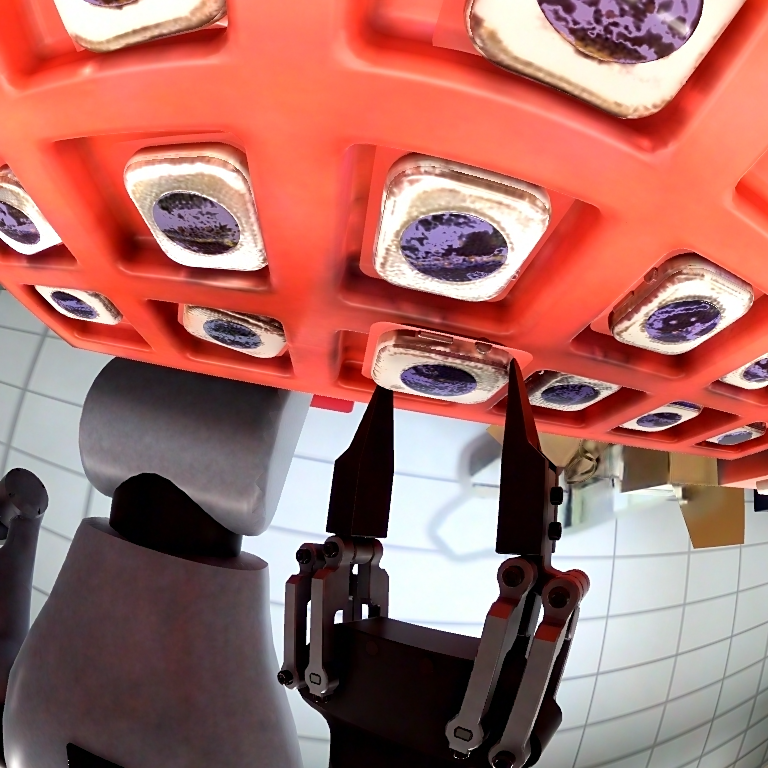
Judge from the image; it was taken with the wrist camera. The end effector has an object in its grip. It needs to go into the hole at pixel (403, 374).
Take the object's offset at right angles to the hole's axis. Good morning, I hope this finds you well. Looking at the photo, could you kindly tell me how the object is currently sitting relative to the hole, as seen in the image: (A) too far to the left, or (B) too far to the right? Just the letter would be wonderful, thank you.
B

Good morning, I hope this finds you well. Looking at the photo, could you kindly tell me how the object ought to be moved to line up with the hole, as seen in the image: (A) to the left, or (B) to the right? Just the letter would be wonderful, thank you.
A

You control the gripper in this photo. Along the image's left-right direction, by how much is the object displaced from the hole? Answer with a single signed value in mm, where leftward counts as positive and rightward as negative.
-13 mm

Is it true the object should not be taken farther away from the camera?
No

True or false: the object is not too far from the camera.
True

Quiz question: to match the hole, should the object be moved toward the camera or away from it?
Away from it

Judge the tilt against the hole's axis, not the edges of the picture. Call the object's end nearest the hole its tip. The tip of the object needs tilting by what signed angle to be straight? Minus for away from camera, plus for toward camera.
+2°

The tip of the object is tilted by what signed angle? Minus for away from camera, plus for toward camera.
-2°

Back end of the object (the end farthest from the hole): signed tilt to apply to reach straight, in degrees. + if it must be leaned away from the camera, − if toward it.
2°
